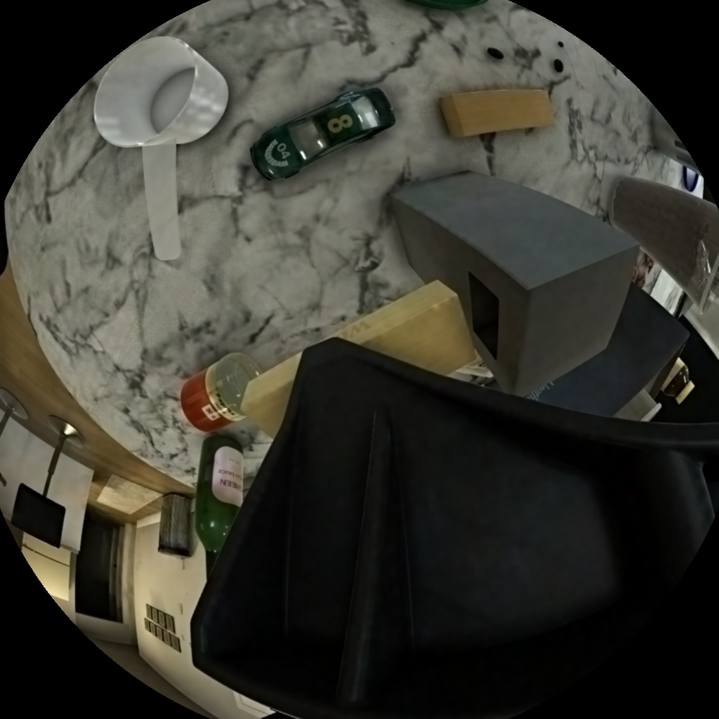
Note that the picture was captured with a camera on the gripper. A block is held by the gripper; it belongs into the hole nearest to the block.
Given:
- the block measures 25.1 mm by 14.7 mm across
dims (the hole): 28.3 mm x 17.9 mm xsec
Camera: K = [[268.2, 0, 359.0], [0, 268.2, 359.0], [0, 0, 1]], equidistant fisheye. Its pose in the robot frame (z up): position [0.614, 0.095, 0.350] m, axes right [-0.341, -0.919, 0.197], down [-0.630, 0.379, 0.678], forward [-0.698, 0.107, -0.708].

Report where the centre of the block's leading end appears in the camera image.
(458, 319)
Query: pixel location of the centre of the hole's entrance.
(484, 317)
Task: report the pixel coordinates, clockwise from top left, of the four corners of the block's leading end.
(437, 278), (457, 293), (477, 359), (458, 338)
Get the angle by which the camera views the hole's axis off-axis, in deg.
68°
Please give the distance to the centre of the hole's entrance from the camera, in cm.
9.4 cm
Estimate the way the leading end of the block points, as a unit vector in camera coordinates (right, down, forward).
[0.88, -0.45, -0.15]
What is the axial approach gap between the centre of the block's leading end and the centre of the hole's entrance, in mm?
10.0 mm
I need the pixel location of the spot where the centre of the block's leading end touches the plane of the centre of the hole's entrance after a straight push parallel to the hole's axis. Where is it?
(484, 308)
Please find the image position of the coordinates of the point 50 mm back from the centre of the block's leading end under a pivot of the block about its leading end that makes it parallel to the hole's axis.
(314, 378)
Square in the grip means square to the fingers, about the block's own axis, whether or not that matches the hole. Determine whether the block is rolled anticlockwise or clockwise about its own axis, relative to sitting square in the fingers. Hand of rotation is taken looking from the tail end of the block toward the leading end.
Anticlockwise
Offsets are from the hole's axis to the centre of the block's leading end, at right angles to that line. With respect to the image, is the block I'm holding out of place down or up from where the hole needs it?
up
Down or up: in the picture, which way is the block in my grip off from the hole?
up
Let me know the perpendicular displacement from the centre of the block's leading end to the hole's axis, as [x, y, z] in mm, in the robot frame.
[-4.5, 0.0, -0.8]
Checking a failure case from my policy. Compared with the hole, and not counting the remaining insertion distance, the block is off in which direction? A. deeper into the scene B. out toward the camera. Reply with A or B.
B
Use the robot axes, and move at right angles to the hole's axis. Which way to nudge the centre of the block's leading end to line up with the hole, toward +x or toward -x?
-x
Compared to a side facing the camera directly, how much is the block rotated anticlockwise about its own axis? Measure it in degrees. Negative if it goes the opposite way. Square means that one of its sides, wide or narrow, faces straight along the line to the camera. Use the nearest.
-34
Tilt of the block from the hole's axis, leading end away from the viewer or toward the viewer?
Toward
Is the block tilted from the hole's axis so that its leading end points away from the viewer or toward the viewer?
Toward
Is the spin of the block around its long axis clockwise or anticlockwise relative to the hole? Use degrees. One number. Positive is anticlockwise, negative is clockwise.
+13
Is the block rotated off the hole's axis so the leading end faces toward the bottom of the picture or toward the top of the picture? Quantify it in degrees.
Up, 5°
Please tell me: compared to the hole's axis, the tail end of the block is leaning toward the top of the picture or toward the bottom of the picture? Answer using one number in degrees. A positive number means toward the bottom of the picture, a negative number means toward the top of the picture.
+5
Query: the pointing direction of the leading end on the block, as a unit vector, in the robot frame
[0.09, -1.00, -0.03]
